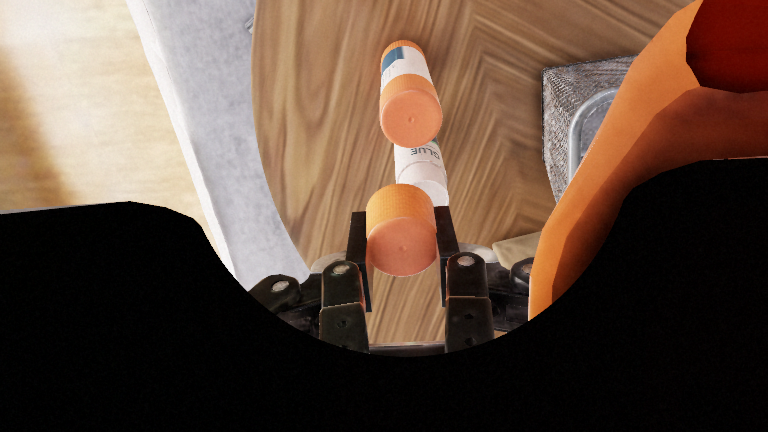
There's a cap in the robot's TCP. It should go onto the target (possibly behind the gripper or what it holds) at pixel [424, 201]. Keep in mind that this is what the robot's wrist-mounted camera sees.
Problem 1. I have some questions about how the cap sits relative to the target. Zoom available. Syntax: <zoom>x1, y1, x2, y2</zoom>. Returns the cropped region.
<zoom>270, 90, 480, 300</zoom>
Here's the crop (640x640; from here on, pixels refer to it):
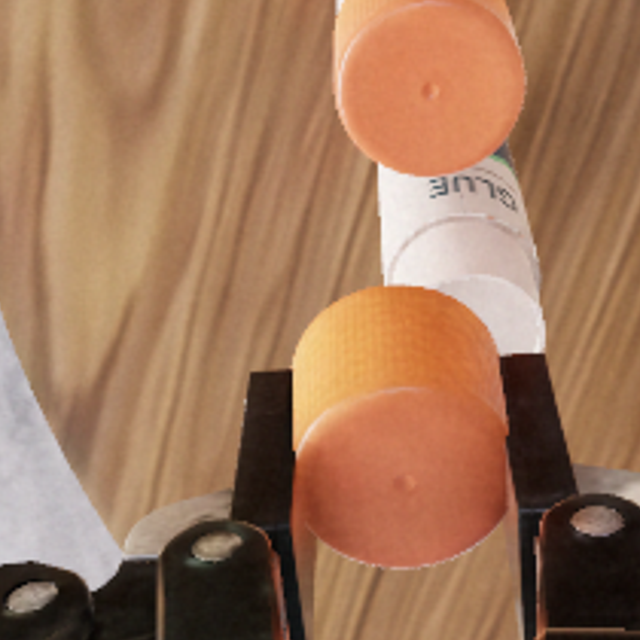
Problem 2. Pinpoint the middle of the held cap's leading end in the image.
(396, 376)
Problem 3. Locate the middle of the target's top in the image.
(470, 340)
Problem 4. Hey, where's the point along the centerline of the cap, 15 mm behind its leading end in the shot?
(401, 439)
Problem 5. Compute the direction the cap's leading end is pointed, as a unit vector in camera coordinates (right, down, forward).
[-0.01, -0.52, 0.85]
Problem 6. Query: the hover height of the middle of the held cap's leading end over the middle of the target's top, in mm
38.0
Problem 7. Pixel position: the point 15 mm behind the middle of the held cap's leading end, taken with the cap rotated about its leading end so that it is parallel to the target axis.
(400, 438)
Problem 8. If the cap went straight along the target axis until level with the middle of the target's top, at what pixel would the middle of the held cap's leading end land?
(388, 250)
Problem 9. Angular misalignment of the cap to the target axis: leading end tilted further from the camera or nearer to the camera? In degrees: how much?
1 degree nearer
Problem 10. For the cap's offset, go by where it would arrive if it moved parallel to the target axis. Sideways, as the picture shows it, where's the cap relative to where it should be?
Too far left
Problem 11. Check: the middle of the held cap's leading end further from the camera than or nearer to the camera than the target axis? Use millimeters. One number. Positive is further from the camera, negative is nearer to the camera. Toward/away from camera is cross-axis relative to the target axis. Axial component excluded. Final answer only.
-17.6
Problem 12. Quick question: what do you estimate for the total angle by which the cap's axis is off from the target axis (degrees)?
1
